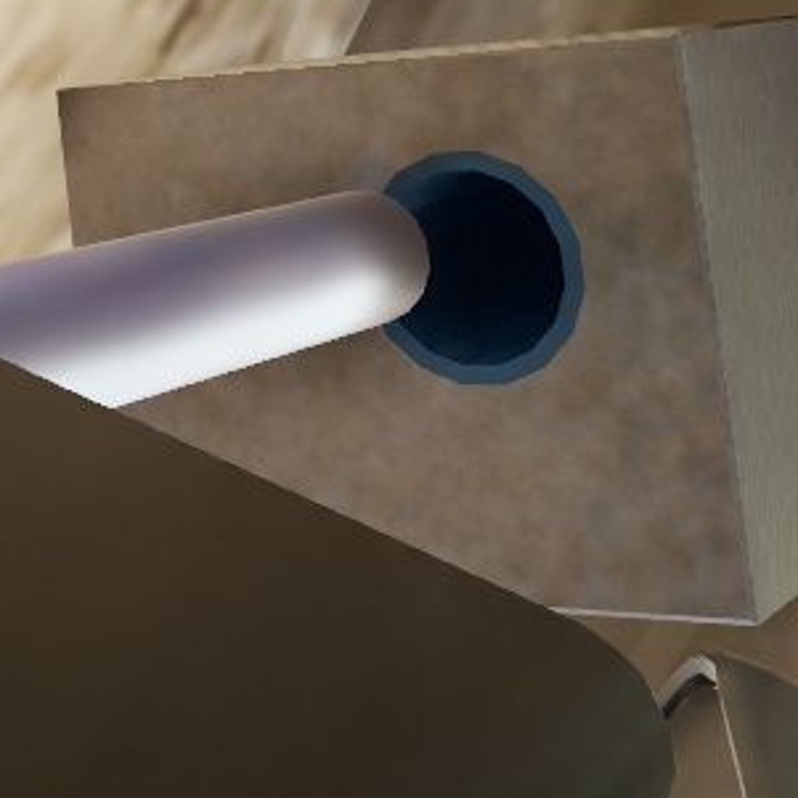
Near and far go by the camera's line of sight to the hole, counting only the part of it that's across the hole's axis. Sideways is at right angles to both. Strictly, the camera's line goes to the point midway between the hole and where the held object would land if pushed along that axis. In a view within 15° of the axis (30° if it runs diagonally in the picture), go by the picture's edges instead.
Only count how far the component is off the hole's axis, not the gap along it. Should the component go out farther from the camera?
No

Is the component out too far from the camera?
Yes

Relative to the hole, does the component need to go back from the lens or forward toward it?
Forward toward the lens, 7 mm.

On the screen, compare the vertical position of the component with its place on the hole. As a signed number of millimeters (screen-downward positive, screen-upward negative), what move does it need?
+3 mm

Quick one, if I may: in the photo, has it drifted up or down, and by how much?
Up, 3 mm
